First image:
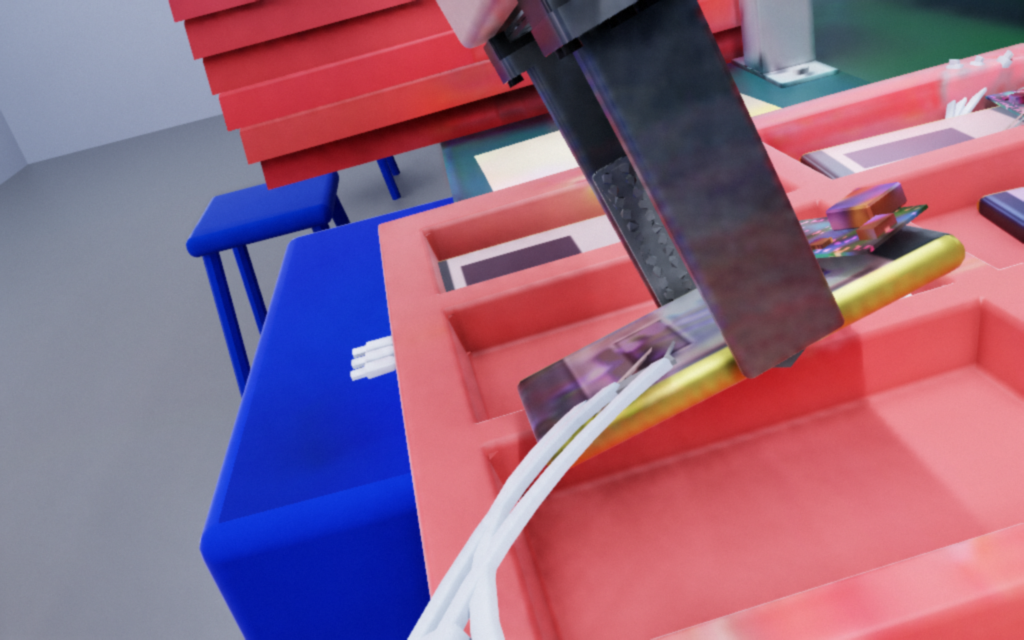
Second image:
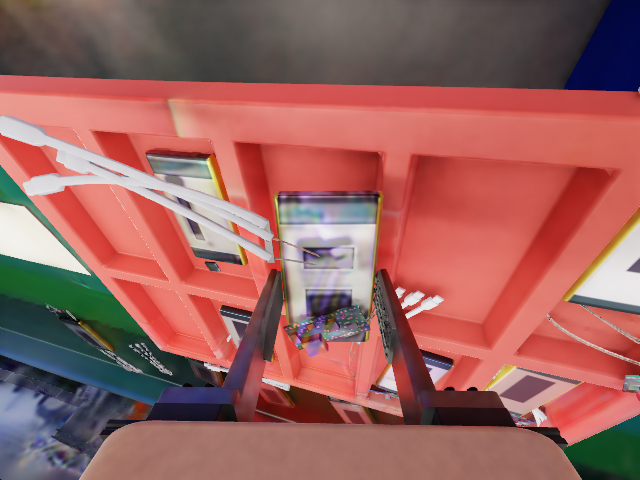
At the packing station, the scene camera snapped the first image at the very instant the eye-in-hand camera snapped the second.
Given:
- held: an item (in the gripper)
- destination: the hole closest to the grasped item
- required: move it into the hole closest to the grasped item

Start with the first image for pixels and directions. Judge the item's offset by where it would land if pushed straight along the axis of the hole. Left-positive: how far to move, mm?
-19 mm

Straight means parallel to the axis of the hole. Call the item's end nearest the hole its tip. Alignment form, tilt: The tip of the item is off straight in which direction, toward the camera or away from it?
The tip is off straight by 9° toward the camera.

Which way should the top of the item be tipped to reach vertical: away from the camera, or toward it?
toward

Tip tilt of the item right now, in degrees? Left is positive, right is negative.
-16°

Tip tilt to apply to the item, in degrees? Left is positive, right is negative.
+16°

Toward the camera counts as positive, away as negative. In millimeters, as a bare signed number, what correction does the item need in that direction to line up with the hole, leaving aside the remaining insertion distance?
13

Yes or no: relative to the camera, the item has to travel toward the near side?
Yes

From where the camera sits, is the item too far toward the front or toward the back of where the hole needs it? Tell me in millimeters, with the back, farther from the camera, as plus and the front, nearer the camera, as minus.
+13 mm
